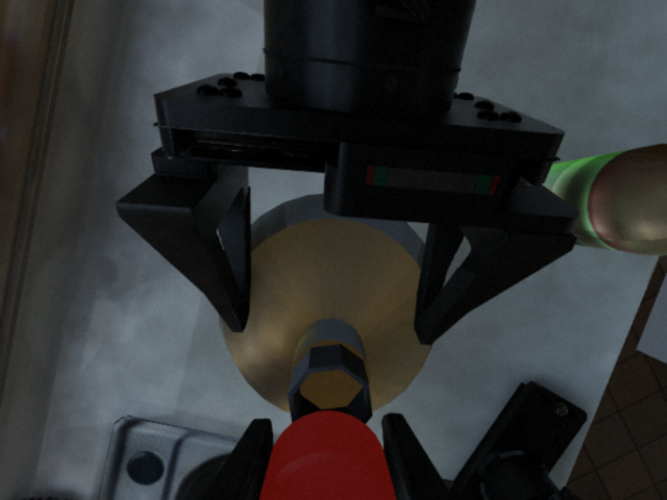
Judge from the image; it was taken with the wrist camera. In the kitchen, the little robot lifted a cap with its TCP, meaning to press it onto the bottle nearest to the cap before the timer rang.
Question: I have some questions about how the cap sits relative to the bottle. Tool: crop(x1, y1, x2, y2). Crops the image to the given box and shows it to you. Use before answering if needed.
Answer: crop(220, 300, 420, 500)
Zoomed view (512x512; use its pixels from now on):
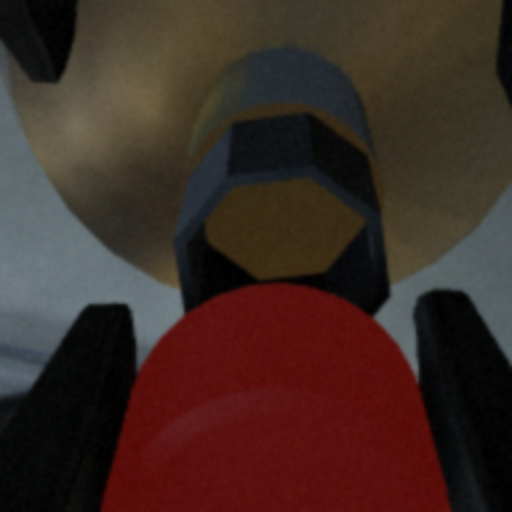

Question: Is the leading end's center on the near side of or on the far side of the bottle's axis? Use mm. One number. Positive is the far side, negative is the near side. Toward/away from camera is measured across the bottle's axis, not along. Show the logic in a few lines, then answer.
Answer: Leading end at (275,421), bottle at (283,269)
Gap along the axis ≈ 10.8 mm
Pushed straight on, it lands at (276,355)
Its miss has a component of 85.5 px to the far side
Scale that way ≈ 7.8 px/mm
Offset = 85.5 / 7.8 = 11.0 mm
Answer: 11.0

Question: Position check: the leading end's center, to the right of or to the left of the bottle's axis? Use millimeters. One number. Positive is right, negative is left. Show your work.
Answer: Leading end at (275,421), bottle at (283,269)
Gap along the axis ≈ 10.8 mm
Pushed straight on, it lands at (276,355)
Its miss has a component of 7.4 px left
Scale that way ≈ 8.38 px/mm
Offset = 7.4 / 8.38 = 0.9 mm
Answer: -0.9

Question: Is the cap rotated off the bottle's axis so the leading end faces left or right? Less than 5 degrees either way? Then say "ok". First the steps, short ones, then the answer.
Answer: Leading end at (275,421)
10 mm back along its center line: (276,487)
If it were straight, that would be at (275,497)
The difference has a component of 0.4 px right
At about 10.33 px/mm, that's 0.4 / 10.33 = 0.0 mm
Its rear end leans asin(0.0 / 10) = 0° that way
Answer: ok

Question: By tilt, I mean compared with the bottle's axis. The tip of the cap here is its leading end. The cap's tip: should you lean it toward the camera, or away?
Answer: toward

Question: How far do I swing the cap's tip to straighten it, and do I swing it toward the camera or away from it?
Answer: 6°, toward the camera
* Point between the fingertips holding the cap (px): (275,332)
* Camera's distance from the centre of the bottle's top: 11.5 cm
